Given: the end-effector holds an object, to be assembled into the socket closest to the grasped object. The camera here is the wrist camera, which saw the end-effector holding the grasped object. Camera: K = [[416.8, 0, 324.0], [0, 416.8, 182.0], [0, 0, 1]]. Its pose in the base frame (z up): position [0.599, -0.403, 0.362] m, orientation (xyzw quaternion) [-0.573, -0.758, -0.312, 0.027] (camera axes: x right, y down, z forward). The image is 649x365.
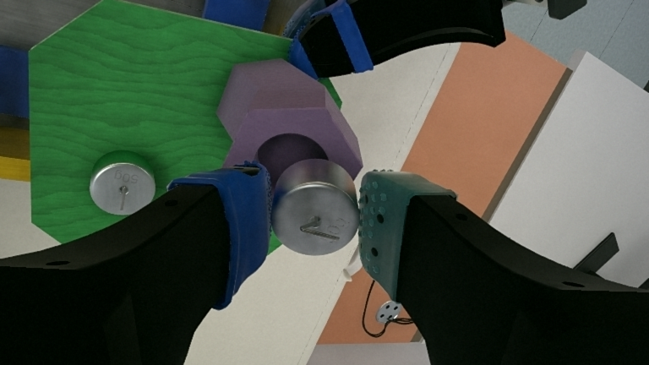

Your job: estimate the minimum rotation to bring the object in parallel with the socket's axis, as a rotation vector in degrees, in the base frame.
[1, -1, -1]
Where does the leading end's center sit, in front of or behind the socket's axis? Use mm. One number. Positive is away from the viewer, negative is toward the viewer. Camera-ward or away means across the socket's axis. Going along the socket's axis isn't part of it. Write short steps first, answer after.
Leading end at (315, 194), socket at (291, 169)
Gap along the axis ≈ 13.0 mm
Pushed straight in, it lands at (315, 174)
Its miss has a component of 3.5 px away from the viewer
Scale that way ≈ 2.71 px/mm
Offset = 3.5 / 2.71 = 1.3 mm
=> +1.3
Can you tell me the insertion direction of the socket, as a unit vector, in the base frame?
[-0.13, 0.37, -0.92]
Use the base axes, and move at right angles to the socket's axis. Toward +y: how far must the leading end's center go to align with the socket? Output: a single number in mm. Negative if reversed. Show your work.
Move to the right ≈ -8.2 mm, along [-0.25, 0.88, 0.39]
Move away from the viewer ≈ -1.3 mm, along [0.96, 0.28, -0.02]
y: -8.2 × 0.88 + -1.3 × 0.28 = -7.6 mm
=> -7.6
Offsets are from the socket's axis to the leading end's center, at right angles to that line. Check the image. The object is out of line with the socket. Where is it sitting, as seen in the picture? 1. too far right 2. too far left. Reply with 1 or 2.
1
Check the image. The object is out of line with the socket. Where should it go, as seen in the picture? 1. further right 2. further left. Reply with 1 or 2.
2
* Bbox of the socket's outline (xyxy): [252, 133, 329, 202]
